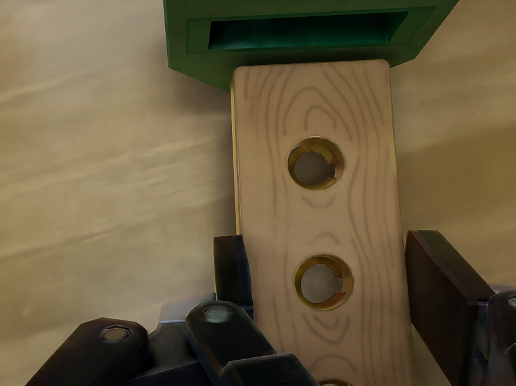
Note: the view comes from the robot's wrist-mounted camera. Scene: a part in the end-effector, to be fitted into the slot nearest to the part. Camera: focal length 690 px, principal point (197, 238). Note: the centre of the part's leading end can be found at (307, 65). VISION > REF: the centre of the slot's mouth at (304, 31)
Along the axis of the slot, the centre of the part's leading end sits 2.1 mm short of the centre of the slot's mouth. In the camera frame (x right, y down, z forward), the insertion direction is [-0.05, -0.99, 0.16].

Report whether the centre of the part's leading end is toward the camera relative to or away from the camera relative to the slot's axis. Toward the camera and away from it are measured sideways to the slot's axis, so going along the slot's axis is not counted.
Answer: away

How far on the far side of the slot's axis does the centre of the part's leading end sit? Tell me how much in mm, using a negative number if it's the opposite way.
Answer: 15.9

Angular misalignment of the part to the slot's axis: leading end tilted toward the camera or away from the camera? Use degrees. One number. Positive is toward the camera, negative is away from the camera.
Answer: 0

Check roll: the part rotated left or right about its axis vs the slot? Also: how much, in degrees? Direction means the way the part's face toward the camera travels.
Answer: 1° left

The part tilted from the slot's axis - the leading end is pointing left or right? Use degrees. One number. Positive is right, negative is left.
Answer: 1

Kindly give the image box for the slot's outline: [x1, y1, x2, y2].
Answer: [208, 11, 409, 49]

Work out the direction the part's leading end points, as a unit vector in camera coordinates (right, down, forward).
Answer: [-0.04, -0.99, 0.17]

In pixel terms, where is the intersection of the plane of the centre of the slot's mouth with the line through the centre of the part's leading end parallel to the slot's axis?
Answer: (306, 57)

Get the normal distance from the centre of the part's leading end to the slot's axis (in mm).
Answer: 15.9
